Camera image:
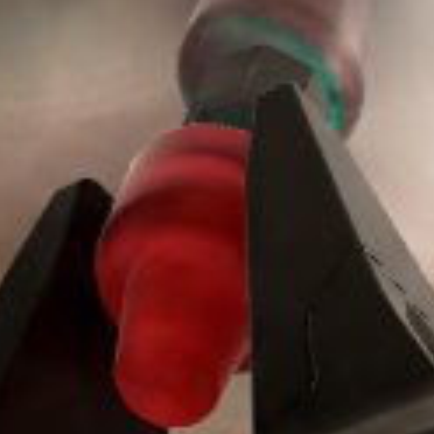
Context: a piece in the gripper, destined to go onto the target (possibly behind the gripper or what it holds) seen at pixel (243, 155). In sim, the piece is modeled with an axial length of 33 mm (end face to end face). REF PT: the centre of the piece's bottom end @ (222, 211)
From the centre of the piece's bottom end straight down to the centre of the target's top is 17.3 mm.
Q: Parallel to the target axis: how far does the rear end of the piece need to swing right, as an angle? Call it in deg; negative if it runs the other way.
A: 0
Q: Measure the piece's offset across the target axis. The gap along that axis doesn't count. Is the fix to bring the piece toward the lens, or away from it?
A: Away from the lens, 2 mm.
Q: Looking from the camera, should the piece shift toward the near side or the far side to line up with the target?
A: Far side
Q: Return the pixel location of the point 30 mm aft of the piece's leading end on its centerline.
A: (160, 370)
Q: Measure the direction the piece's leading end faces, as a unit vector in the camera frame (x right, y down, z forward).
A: [0.21, -0.39, 0.90]
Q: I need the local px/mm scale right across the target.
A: 8.7
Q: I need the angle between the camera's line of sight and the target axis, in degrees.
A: 28°
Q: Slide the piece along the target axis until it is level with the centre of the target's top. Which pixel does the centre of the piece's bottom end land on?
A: (249, 141)
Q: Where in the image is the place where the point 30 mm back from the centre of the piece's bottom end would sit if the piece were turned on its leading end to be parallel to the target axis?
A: (162, 368)
